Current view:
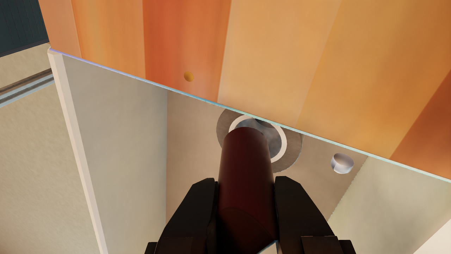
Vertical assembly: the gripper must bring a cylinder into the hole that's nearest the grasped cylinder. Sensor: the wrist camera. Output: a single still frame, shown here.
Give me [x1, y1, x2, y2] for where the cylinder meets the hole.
[120, 34, 340, 254]
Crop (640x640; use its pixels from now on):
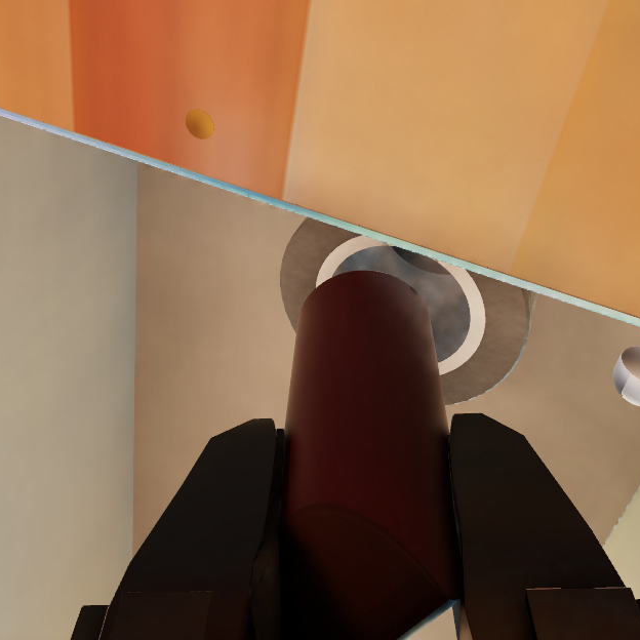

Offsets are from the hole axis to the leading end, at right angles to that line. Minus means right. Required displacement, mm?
-4.5 mm

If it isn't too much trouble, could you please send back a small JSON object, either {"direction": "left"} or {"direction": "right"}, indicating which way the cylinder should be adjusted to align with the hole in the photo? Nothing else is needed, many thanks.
{"direction": "right"}

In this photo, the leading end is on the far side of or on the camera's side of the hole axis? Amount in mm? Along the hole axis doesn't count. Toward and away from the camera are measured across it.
1.9 mm to the far side

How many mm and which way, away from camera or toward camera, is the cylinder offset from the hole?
1.9 mm away from the camera.

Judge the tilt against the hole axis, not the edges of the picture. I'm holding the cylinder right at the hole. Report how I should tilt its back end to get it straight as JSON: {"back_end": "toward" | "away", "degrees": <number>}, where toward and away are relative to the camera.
{"back_end": "away", "degrees": 12}

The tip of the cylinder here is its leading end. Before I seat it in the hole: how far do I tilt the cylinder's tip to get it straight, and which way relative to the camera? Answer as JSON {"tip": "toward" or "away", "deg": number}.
{"tip": "toward", "deg": 12}
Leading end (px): (363, 327)
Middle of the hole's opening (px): (397, 309)
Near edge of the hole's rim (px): (425, 254)
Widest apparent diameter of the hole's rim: 147 px
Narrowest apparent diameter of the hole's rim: 114 px
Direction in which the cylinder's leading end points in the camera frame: [0.05, -0.46, 0.89]
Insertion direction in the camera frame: [0.36, -0.52, 0.78]
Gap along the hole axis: 7.9 mm
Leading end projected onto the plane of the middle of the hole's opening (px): (375, 305)
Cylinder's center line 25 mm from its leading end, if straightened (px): (321, 407)
